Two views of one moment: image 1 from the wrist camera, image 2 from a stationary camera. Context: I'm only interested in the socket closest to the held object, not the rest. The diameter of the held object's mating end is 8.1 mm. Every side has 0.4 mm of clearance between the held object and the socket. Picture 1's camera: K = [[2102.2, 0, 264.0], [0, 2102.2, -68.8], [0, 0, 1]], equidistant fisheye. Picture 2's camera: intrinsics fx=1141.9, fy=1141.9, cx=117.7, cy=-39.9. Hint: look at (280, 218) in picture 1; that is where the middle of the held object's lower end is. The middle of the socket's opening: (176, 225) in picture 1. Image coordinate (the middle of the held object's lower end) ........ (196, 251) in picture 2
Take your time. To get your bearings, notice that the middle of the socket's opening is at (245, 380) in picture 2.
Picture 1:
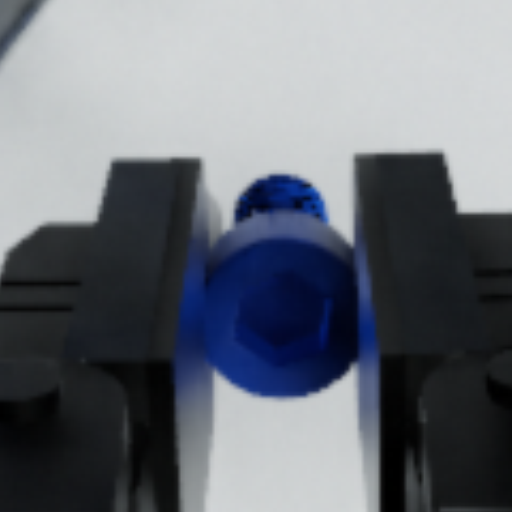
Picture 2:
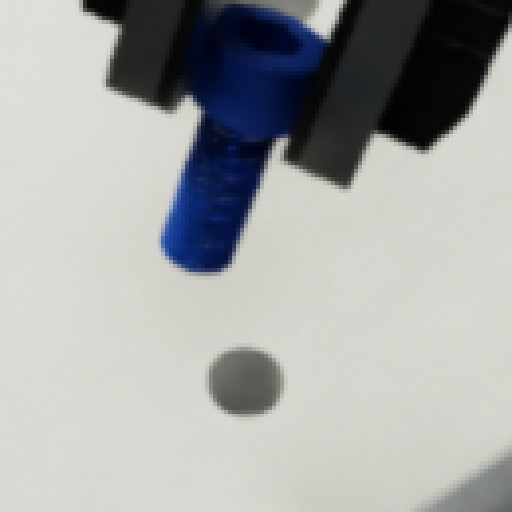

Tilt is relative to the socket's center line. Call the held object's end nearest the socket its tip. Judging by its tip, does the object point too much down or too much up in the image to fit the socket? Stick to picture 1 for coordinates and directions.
up
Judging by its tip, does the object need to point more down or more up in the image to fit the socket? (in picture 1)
down
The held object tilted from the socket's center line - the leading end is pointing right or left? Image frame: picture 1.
right
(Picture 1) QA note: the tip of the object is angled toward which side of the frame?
Right
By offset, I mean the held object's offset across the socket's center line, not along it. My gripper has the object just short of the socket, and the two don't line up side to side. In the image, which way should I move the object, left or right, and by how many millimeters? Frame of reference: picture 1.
Left, 4.8 mm
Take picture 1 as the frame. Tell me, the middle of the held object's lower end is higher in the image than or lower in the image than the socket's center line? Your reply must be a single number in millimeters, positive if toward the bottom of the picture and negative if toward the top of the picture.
-0.4
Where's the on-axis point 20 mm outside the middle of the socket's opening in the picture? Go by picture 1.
(219, 223)
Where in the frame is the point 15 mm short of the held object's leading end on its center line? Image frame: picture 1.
(281, 269)
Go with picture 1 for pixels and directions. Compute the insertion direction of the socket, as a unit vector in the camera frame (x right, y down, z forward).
[-0.23, 0.15, 0.96]
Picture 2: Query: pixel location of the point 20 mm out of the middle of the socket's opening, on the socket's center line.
(239, 274)
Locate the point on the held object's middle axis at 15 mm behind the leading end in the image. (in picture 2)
(233, 141)
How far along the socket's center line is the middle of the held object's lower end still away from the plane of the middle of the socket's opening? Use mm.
22.2 mm
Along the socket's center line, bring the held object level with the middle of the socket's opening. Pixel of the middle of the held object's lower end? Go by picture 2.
(206, 370)
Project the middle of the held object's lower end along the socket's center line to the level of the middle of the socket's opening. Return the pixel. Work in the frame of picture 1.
(225, 221)
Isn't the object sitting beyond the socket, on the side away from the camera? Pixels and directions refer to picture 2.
Yes
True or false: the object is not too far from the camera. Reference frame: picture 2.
False
